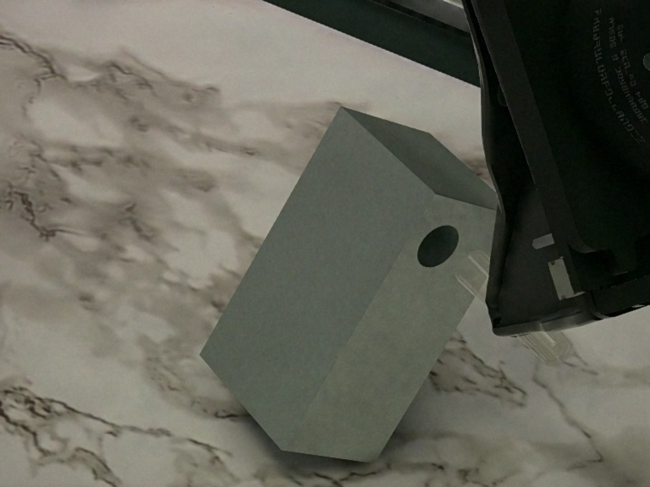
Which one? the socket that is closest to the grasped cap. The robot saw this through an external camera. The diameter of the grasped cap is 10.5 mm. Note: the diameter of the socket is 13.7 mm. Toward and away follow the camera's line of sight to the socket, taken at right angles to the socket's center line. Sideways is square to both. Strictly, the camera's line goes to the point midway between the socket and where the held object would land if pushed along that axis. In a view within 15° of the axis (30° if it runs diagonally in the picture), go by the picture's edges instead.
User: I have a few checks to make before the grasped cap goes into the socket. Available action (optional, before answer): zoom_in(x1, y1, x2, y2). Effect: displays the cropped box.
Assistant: zoom_in(410, 180, 540, 310)
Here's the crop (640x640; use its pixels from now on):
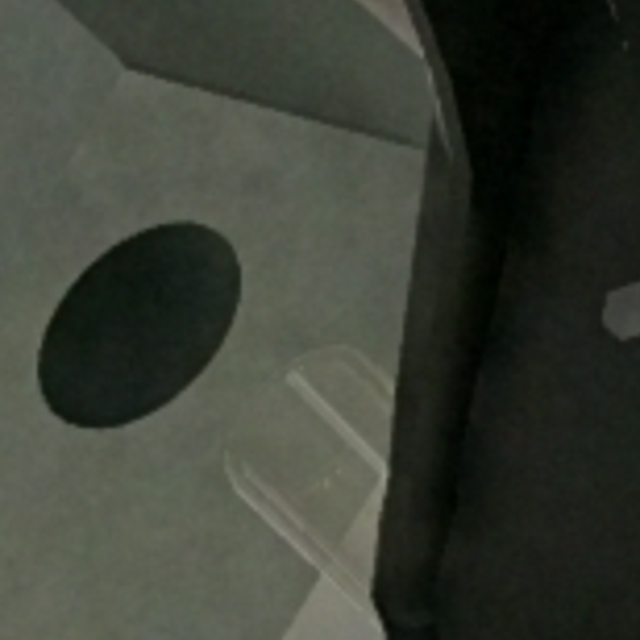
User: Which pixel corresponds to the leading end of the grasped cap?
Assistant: (302, 422)
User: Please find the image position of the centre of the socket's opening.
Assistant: (139, 326)
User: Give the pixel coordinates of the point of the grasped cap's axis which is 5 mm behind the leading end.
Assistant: (353, 473)
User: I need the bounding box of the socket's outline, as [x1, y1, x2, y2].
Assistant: [37, 222, 241, 429]
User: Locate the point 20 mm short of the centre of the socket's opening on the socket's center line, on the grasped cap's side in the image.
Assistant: (345, 521)
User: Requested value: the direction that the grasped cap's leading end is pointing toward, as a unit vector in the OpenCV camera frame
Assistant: [-0.52, -0.55, 0.65]
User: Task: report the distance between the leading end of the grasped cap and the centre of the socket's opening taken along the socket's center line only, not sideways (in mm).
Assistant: 9
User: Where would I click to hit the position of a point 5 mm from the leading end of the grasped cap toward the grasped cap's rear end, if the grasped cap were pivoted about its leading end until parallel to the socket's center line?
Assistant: (354, 471)
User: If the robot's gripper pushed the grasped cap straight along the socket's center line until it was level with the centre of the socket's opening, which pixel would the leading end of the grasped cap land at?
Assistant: (210, 335)
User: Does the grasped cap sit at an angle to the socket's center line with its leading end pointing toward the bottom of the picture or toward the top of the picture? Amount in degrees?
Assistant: 1 degree up
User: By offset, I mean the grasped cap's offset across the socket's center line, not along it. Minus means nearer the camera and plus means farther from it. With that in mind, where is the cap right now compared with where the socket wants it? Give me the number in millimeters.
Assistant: +5 mm
